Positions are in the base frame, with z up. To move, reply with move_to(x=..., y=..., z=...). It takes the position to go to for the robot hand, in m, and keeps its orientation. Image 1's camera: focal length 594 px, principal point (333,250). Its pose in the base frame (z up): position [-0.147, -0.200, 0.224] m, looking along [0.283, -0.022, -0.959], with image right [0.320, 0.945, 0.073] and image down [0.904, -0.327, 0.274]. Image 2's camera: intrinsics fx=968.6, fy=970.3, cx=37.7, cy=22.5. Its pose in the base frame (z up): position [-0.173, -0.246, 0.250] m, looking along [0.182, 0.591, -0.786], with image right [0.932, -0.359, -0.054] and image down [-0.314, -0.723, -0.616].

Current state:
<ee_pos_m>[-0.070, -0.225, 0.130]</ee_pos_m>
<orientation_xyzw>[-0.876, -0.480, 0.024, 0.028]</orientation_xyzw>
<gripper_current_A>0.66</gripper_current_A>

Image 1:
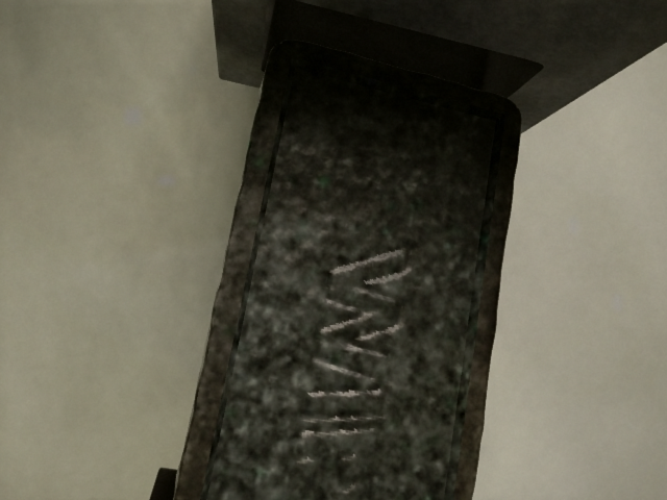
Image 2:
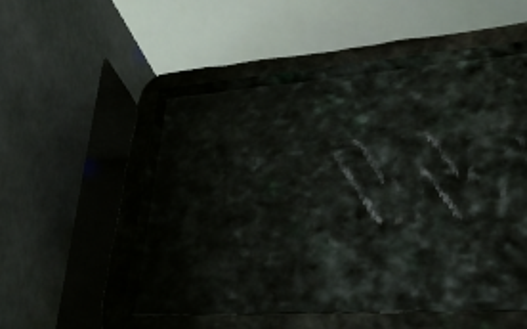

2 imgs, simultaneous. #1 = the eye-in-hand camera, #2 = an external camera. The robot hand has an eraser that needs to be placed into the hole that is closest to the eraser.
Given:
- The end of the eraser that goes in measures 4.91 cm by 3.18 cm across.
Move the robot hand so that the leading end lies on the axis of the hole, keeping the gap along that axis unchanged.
move_to(x=-0.072, y=-0.224, z=0.135)
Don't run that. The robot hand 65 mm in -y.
move_to(x=-0.070, y=-0.290, z=0.130)
